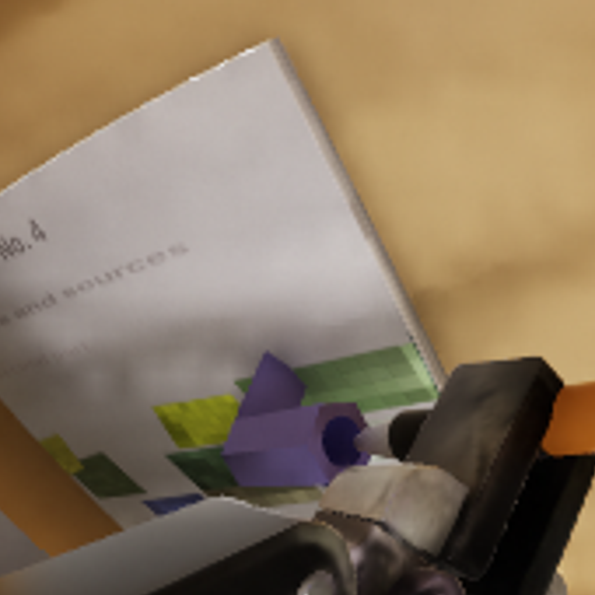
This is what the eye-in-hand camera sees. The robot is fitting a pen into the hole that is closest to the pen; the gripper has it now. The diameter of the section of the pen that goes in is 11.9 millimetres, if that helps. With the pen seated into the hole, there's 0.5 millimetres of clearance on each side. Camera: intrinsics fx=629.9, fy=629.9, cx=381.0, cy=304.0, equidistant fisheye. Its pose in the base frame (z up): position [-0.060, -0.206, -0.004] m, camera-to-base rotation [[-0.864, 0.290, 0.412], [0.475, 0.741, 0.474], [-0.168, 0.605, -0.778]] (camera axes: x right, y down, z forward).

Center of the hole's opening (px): (343, 442)
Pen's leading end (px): (359, 442)
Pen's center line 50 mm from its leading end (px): (535, 424)
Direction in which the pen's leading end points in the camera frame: [-0.64, 0.22, 0.74]
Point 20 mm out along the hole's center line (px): (401, 434)
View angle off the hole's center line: 40.2°
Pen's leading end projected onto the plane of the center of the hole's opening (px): (334, 445)
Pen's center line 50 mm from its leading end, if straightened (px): (545, 415)
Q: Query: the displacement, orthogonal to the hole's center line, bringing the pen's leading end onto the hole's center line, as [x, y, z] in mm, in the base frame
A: [-0.9, 1.7, -2.1]
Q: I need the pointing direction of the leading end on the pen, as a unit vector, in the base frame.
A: [0.92, 0.21, -0.33]
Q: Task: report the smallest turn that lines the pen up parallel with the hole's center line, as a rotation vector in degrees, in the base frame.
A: [0, -4, -2]
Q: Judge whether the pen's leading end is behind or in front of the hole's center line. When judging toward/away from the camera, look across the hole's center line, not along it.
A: In front
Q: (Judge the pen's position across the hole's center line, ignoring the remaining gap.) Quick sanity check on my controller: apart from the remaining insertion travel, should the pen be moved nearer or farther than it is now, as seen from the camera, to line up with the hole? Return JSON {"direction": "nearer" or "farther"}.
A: {"direction": "farther"}
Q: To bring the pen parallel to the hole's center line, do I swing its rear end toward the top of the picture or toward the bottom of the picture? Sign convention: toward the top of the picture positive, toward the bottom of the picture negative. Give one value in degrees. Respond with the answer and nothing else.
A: 1.4
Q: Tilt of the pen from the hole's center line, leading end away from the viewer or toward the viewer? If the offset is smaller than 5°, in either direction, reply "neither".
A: neither
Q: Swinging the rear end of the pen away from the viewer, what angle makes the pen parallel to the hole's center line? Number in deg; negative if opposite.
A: 3.8
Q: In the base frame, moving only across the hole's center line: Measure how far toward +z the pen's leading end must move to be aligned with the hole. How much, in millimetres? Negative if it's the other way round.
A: -2.1
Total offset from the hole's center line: 2.9 mm
